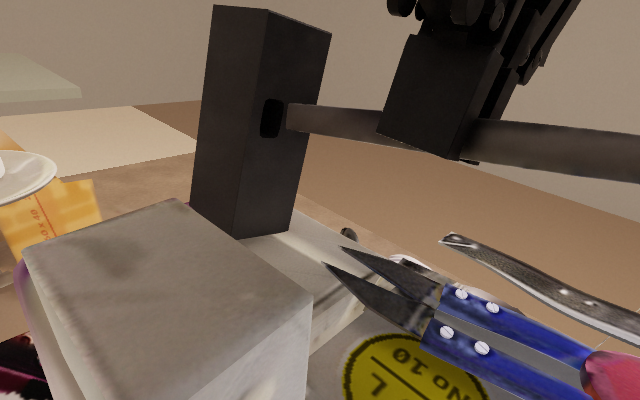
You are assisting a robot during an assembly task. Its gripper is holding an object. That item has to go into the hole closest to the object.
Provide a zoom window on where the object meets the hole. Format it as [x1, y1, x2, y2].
[230, 40, 360, 170]
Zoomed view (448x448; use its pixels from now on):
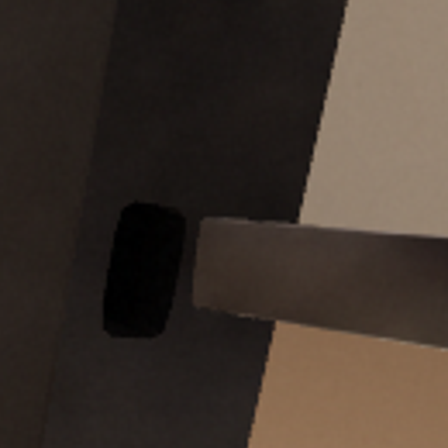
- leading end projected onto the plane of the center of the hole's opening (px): (147, 240)
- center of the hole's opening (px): (144, 272)
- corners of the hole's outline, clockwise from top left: (120, 198), (190, 210), (165, 340), (96, 335)
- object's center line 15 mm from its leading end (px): (333, 280)

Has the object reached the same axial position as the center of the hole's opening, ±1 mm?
no
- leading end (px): (205, 263)
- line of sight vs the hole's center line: 38°
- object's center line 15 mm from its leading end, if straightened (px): (317, 307)

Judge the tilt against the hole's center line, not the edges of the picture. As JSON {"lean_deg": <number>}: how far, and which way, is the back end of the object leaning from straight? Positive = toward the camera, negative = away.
{"lean_deg": -3}

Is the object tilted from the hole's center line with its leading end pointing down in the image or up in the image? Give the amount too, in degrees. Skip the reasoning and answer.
10° down

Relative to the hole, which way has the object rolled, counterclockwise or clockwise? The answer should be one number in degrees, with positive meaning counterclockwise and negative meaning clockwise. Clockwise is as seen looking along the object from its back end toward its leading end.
-2
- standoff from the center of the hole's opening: 0.0090 m
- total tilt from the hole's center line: 10°
